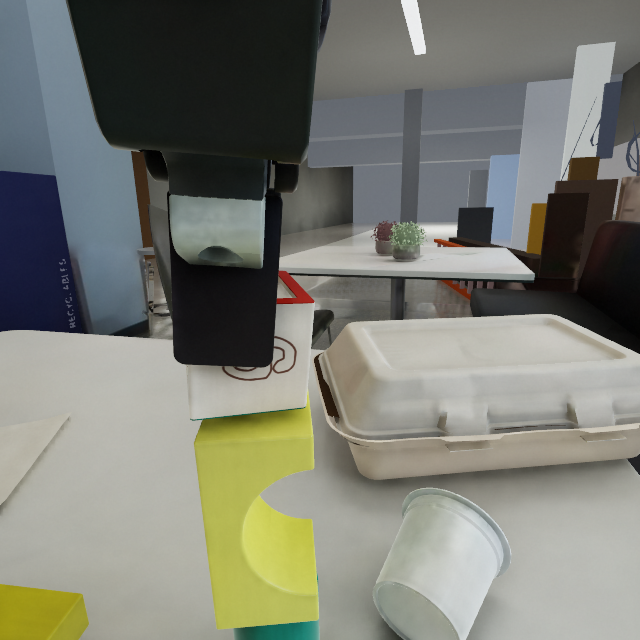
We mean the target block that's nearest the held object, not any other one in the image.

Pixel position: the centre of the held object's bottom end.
(242, 385)

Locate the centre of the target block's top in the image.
(257, 409)

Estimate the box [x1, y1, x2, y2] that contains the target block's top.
[191, 384, 314, 441]

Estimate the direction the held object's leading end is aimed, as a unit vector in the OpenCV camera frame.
[-0.08, 0.93, 0.35]

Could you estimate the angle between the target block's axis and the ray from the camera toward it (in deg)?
63

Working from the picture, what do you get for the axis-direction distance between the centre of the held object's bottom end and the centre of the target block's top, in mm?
5.1

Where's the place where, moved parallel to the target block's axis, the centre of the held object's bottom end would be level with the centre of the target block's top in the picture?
(243, 401)

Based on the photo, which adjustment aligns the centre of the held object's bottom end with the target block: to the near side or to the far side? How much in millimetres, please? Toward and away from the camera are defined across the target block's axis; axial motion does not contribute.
5.7 mm to the near side

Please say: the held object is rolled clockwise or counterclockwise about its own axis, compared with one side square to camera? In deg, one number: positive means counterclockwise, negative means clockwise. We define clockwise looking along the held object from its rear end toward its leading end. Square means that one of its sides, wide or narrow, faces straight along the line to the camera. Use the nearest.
9

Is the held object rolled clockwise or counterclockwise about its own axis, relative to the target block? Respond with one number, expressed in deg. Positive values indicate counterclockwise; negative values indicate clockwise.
14

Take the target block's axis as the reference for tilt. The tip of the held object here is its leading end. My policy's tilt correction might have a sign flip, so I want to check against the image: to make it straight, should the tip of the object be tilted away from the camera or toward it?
The tip should be tilted toward the camera.

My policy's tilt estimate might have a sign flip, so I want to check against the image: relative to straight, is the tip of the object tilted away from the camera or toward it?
The tip is tilted away from the camera.

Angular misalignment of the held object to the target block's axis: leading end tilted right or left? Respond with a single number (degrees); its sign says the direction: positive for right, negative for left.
-5

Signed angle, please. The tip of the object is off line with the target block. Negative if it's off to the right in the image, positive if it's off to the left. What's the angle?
5°
